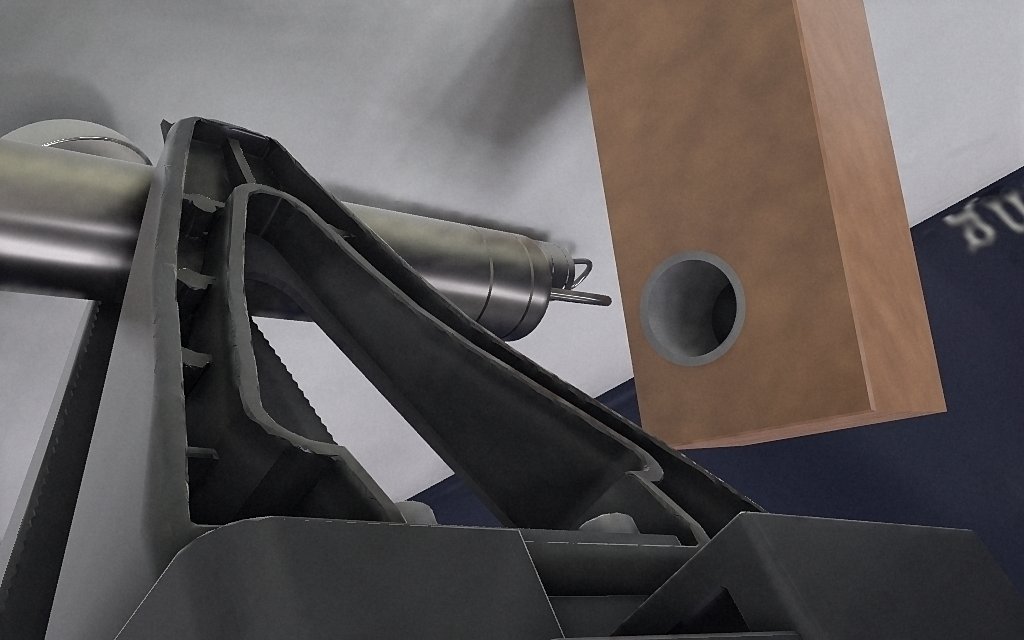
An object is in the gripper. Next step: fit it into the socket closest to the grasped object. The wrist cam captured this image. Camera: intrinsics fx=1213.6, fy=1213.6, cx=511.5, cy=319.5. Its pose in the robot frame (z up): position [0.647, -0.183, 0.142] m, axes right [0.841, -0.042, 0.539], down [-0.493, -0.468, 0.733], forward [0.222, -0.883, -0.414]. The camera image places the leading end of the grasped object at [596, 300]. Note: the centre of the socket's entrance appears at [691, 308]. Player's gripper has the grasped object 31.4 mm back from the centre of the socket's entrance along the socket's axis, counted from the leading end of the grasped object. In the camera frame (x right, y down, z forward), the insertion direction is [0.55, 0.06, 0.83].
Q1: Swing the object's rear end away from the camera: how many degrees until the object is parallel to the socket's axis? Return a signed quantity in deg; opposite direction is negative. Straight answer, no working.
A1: -13
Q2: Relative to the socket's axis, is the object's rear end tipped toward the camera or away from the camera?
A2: away
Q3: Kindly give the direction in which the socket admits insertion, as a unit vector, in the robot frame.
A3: [0.62, -0.79, 0.00]
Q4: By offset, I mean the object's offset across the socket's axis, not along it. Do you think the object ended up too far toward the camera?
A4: No
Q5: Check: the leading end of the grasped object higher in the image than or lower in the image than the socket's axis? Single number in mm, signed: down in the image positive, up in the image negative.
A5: 1.1
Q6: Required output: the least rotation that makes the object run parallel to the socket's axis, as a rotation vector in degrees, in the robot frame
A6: [8, 6, -8]
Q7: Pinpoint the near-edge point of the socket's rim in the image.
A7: [736, 315]
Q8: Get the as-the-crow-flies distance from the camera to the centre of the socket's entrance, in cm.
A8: 21.1 cm
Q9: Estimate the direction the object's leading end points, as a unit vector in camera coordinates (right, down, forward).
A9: [0.72, 0.09, 0.69]
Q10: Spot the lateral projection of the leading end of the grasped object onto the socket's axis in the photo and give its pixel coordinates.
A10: [601, 293]
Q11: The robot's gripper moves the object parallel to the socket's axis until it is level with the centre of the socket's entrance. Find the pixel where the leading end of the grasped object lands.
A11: [686, 314]
